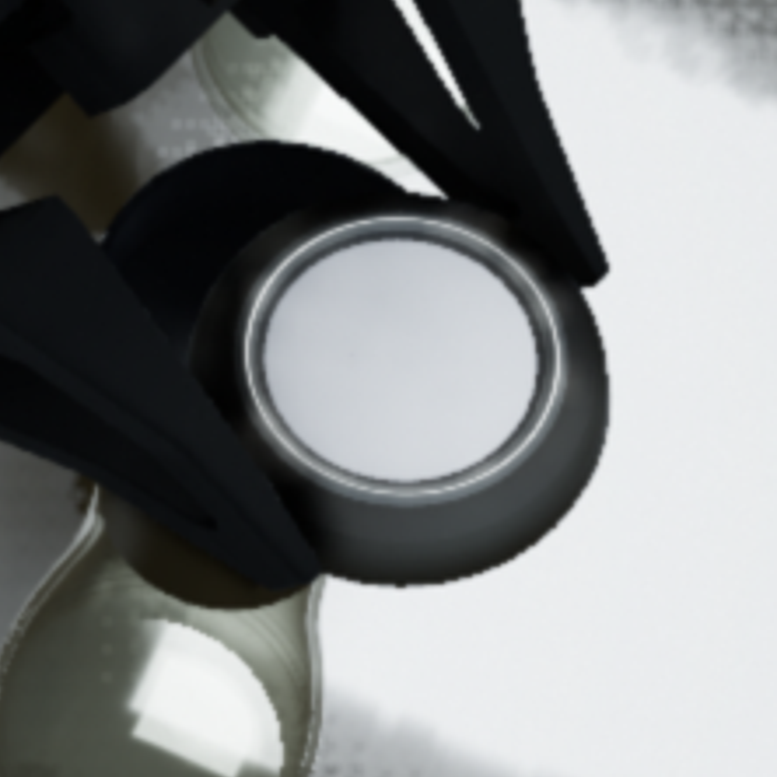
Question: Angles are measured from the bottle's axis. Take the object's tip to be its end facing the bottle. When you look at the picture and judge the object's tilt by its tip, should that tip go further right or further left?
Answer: The tip should go further left.

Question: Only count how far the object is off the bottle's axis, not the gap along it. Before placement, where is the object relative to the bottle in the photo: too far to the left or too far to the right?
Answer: It's too far to the right.

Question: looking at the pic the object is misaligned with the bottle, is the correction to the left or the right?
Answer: to the left

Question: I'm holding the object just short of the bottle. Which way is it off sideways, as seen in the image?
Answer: Right.

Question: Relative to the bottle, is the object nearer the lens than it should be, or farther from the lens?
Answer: Nearer

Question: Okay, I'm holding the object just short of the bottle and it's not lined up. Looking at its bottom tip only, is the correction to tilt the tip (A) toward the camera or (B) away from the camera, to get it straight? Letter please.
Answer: B

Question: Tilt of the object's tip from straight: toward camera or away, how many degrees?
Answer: Toward, 3°

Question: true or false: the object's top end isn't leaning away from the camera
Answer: false
